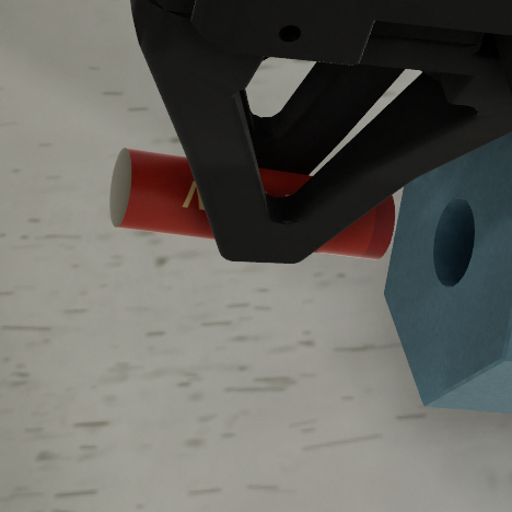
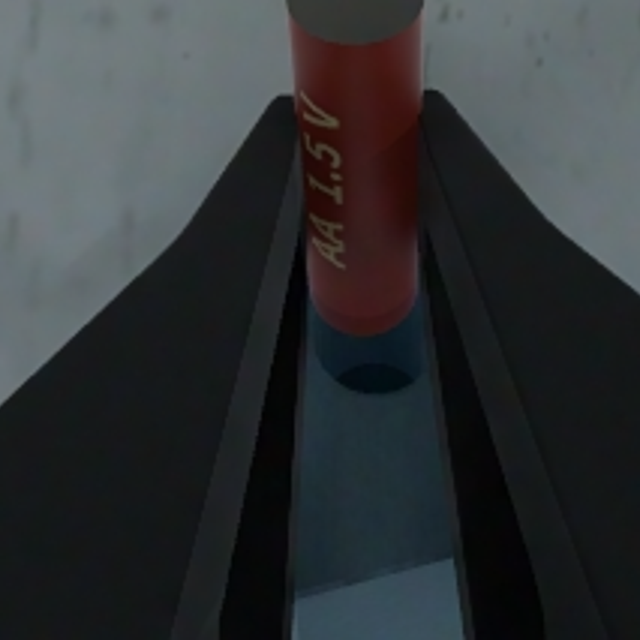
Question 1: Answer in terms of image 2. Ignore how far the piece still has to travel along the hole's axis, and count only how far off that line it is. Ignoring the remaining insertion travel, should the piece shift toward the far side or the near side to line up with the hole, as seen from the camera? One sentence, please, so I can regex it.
It should shift toward the far side.
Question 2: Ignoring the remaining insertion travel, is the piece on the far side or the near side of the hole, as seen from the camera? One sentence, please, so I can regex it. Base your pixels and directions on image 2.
It is on the near side.
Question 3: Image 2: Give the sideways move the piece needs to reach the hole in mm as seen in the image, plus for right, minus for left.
+1.4 mm
